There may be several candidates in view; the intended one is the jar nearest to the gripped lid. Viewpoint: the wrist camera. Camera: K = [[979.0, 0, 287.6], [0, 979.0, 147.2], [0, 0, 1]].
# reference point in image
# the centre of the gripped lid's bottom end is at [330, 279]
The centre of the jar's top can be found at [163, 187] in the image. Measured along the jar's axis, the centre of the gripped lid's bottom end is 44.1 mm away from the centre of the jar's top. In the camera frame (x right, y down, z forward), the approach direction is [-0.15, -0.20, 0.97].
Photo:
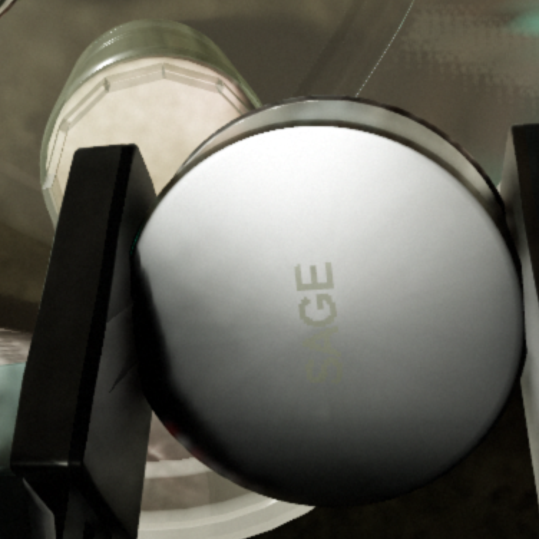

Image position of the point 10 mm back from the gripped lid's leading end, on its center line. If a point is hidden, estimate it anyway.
[322, 309]

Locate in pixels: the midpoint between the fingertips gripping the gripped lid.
[319, 175]

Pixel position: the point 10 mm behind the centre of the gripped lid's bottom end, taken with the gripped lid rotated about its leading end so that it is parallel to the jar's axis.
[348, 310]

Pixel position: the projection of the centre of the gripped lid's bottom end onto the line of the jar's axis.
[174, 279]

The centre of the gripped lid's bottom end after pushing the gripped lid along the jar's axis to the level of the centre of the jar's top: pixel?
[278, 188]

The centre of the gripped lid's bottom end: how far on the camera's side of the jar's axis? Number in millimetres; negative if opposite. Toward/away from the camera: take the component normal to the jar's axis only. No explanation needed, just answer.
-6.6

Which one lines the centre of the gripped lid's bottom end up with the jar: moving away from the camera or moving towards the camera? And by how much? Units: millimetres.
6.6 mm towards

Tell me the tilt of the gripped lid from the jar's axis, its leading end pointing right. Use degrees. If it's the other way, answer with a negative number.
15

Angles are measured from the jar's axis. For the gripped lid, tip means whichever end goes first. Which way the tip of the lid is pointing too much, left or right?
It points too much to the right.

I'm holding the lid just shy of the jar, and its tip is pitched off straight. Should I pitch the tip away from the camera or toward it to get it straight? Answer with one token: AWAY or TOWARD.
TOWARD
